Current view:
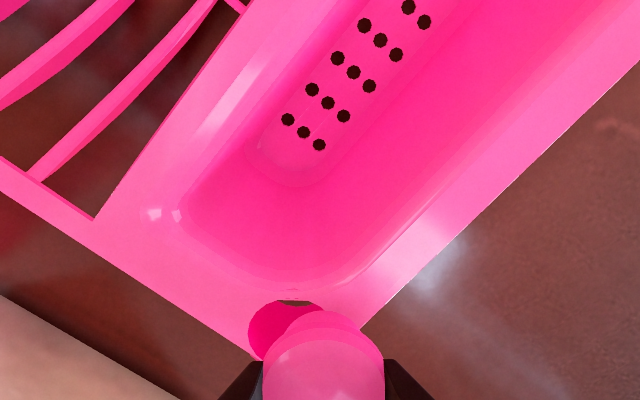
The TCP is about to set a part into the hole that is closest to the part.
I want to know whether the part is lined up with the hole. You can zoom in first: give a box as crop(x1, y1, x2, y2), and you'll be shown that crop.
crop(180, 100, 480, 400)
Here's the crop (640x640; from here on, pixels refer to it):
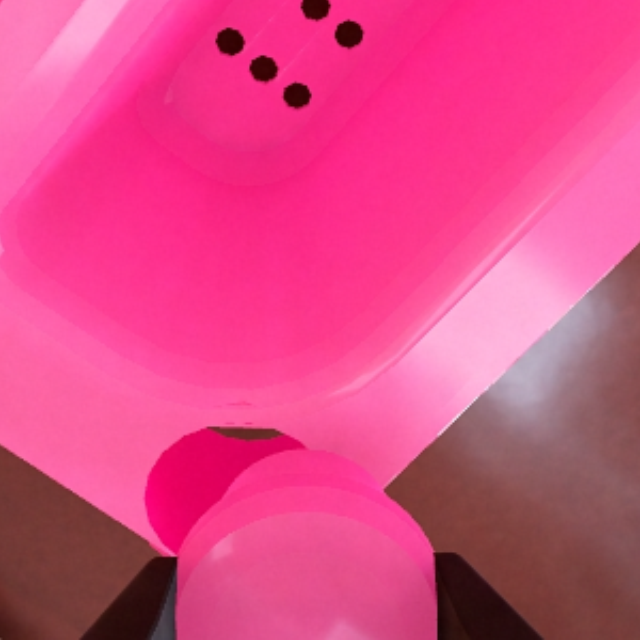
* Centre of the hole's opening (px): (239, 501)
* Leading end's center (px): (305, 533)
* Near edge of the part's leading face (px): (308, 448)
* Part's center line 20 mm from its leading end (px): (306, 632)
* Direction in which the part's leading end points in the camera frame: [0.00, -0.20, 0.98]
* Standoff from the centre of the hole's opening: 5.7 mm
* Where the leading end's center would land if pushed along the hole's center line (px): (304, 503)
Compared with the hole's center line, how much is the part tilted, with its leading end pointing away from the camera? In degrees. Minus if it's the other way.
10
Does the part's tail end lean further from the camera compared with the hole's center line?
No
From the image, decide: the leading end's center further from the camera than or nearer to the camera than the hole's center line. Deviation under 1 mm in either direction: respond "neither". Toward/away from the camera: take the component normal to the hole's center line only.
neither
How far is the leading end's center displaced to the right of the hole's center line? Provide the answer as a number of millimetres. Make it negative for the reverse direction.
8.3
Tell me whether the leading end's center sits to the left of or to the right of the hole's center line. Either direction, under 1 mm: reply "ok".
Right
